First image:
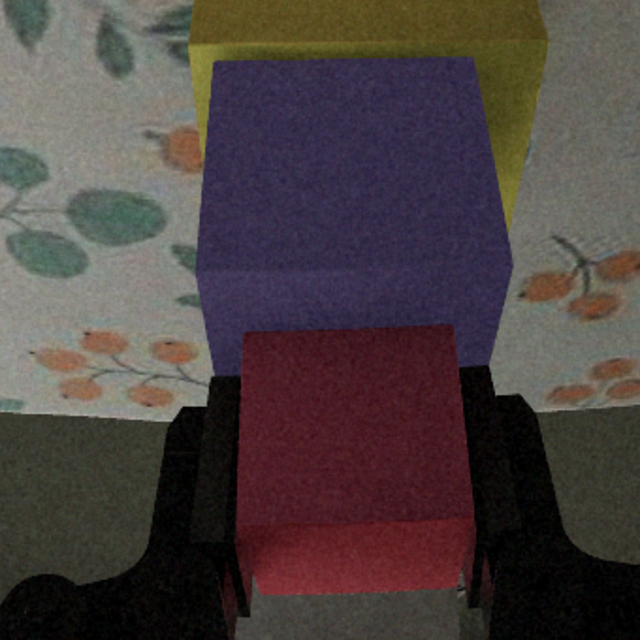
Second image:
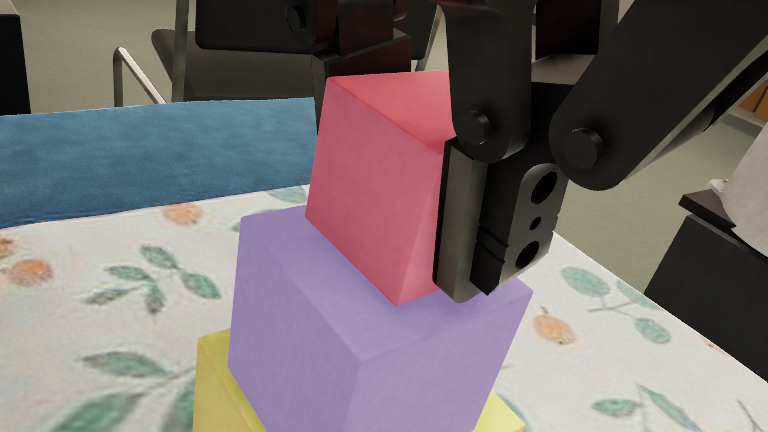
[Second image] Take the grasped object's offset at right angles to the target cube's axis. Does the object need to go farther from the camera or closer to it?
Closer to the camera, by 2.8 mm.

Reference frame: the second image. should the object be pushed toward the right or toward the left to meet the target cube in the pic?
toward the left

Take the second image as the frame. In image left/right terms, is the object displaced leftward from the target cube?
No

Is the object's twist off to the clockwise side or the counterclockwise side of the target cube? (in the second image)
counterclockwise

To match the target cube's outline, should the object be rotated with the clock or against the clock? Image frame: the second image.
with

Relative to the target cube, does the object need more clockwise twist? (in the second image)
Yes.
